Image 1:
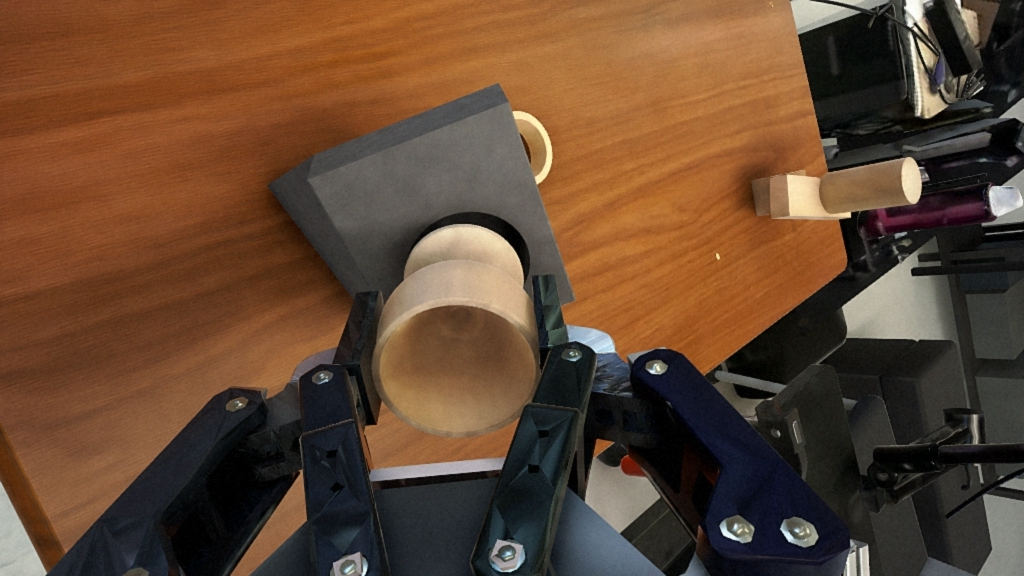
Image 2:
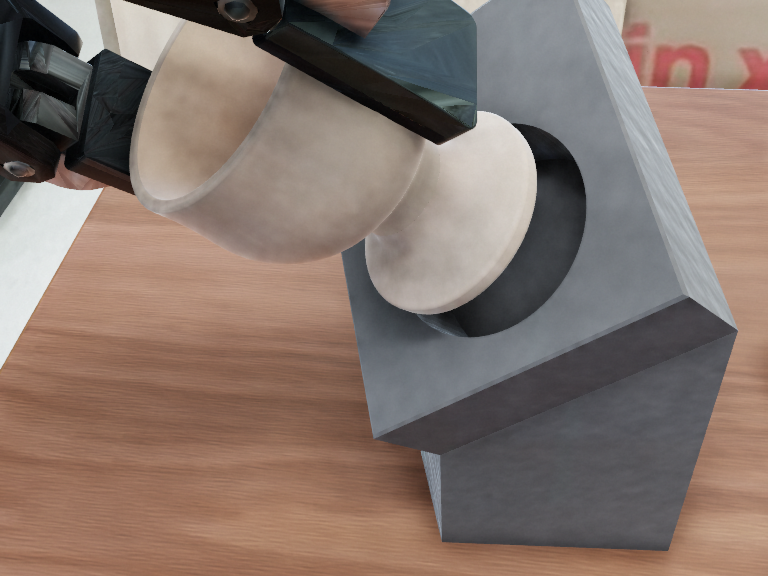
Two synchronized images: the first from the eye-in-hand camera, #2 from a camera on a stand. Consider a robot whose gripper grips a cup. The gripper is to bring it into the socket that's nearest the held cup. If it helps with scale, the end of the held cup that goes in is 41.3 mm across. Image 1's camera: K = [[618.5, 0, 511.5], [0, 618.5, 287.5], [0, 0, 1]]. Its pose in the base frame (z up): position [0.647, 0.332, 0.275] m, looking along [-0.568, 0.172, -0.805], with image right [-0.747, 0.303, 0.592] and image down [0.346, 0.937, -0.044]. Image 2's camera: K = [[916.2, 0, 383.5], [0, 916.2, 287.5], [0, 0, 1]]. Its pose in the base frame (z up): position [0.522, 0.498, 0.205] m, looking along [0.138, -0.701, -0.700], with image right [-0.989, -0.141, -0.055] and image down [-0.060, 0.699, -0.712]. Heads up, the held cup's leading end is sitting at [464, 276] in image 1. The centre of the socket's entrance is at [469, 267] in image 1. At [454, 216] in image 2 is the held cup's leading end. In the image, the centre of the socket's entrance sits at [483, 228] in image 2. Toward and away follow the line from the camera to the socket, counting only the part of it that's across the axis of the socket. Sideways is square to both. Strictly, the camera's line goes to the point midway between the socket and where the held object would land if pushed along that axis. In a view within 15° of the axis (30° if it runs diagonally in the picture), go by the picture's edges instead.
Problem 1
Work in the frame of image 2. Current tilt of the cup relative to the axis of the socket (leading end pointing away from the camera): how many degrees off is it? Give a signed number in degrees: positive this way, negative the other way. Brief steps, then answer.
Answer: If it were straight, the cup would be seen about 41° from end-on
It's seen about 50° from end-on
Its tail end leans 50 - 41 = 9° away from the camera, so its leading end points toward the camera
Answer: -9
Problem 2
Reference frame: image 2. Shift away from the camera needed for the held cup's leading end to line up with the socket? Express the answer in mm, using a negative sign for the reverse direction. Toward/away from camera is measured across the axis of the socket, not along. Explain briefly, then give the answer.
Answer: Image 2: leading end at [454, 216], socket at [483, 228]
Image 1: leading end at [464, 276], socket at [469, 267]
Let g be the gap along the axis, d the offset away from image 2's camera, and s the offset downward in image 2
s ≈ 1.0 mm
In image 2 it looks 6.1 mm out along the axis: 0.64 g + 0.77 d = 6.1
In image 1 it looks 2.8 mm out along the axis: 0.52 g - 0.57 d + 0.64 s = 2.8
Solving: g = 6.7 mm, d = 2.3 mm
Answer: -2.3
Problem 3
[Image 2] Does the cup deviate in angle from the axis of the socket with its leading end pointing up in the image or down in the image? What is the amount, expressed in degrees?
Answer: 0°
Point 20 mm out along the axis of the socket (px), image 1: [475, 297]
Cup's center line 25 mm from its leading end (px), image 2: [361, 162]
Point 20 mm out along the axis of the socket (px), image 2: [423, 192]
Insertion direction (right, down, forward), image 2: [0.63, 0.27, 0.73]
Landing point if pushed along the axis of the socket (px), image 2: [473, 227]
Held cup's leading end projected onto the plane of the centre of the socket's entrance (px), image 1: [462, 267]
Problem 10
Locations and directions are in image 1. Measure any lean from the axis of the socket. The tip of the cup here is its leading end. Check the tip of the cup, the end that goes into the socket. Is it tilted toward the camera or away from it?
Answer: Away from it
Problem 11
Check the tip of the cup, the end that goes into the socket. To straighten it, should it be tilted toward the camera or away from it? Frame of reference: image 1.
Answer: Toward the camera
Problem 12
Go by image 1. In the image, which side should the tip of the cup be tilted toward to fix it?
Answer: Left
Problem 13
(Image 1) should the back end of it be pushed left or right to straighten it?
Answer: right
